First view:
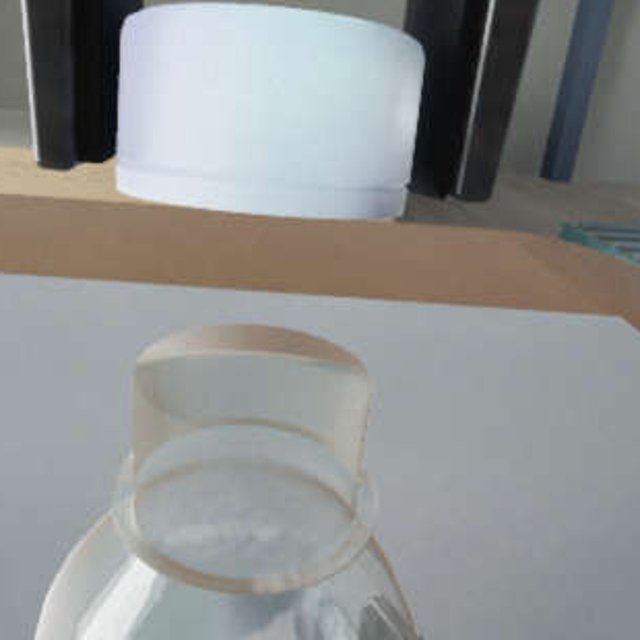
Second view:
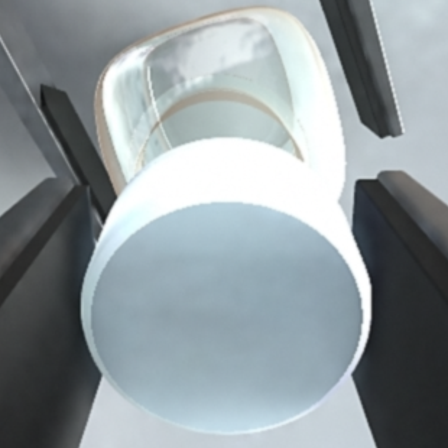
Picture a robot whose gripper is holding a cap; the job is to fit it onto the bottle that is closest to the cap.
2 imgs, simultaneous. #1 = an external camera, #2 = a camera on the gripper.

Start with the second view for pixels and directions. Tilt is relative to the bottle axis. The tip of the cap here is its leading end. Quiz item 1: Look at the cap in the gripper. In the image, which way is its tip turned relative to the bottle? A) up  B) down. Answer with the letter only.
A

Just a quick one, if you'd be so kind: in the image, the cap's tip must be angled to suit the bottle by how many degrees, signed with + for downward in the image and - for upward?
+7°

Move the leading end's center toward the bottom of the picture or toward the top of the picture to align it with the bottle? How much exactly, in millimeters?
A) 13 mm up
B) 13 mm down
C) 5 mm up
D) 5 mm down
C

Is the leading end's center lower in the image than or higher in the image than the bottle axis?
lower

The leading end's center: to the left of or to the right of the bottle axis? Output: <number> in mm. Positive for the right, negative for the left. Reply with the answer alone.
1
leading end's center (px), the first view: (261, 198)
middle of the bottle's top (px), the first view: (254, 370)
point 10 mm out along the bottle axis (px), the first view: (259, 303)
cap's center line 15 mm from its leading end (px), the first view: (271, 79)
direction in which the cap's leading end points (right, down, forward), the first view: [-0.09, 0.96, 0.25]
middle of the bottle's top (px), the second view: (220, 190)
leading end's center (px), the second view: (226, 255)
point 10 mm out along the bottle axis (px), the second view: (220, 204)
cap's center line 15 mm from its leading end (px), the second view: (226, 305)
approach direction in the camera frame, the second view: [-0.01, -0.36, 0.93]
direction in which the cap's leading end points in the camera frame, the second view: [0.01, -0.47, 0.88]
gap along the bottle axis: 23 mm
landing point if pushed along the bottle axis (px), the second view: (224, 215)
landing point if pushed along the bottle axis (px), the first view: (250, 355)

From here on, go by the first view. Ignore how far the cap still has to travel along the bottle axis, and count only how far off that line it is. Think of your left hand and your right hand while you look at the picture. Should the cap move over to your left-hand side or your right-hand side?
It should move over to the right-hand side.

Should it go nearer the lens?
Yes

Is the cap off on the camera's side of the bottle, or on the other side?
the other side
